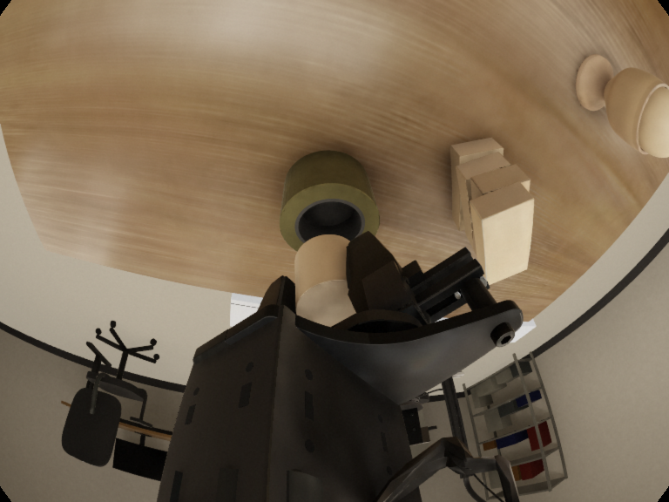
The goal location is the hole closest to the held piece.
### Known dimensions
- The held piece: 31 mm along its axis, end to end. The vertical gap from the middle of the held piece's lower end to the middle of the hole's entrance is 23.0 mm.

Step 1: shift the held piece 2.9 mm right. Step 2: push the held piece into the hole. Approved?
Not yet. Tilt the held piece's back end 3° left and 12° to the far side, pivoting on its leading end. Then make that move, and slide it straight in.
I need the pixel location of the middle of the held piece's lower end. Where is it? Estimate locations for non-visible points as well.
(326, 260)
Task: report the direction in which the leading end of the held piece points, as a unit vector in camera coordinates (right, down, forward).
[-0.12, -0.57, 0.82]
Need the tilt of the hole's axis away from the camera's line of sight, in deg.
42°
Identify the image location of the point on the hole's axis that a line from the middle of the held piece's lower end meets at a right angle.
(332, 259)
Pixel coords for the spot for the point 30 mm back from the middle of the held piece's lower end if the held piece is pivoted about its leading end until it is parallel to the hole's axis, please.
(330, 317)
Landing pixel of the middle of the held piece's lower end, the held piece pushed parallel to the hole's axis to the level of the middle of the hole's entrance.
(324, 226)
